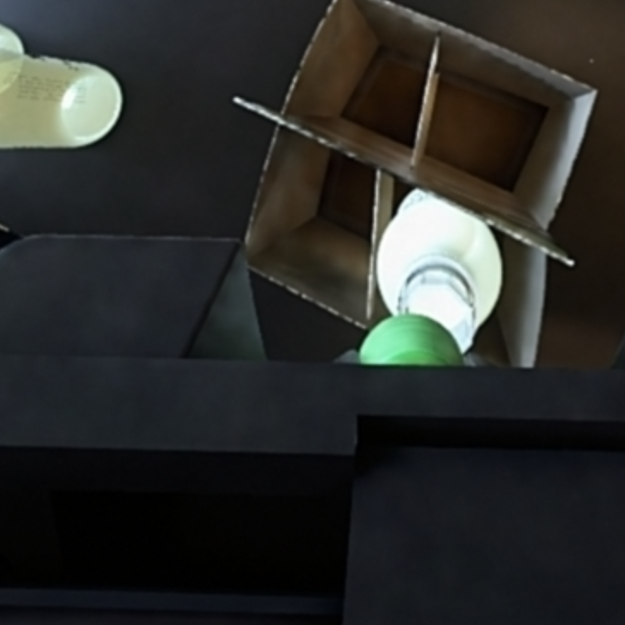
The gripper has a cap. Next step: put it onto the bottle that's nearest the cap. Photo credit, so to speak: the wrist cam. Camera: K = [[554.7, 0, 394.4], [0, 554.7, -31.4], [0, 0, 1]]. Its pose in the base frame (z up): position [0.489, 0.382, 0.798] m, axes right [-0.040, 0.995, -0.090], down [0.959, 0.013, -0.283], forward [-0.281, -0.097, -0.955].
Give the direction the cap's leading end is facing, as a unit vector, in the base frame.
[-0.12, -0.11, -0.99]

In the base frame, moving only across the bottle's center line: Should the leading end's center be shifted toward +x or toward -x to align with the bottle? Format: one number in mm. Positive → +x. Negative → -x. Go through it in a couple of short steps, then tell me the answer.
Move to the right ≈ 4.8 mm, along [0.10, 1.00, 0.00]
Move away from the viewer ≈ -5.5 mm, along [1.00, -0.10, 0.00]
x: 4.8 × 0.1 + -5.5 × 1.0 = -5.0 mm
Answer: -5.0

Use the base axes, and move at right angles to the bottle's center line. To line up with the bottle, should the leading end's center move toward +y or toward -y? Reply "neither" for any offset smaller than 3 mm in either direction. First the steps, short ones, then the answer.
Move to the right ≈ 4.8 mm, along [0.10, 1.00, 0.00]
Move away from the viewer ≈ -5.5 mm, along [1.00, -0.10, 0.00]
y: 4.8 × 1.0 + -5.5 × -0.1 = 5.4 mm
Answer: +y

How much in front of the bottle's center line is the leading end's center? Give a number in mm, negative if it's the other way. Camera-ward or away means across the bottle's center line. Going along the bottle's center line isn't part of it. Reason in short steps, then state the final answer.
Leading end at (410, 371), bottle at (435, 324)
Gap along the axis ≈ 17.4 mm
Pushed straight on, it lands at (414, 344)
Its miss has a component of 23.6 px away from the viewer
Scale that way ≈ 4.25 px/mm
Offset = 23.6 / 4.25 = 5.6 mm
Answer: -5.6

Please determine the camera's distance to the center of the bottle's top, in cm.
17.7 cm
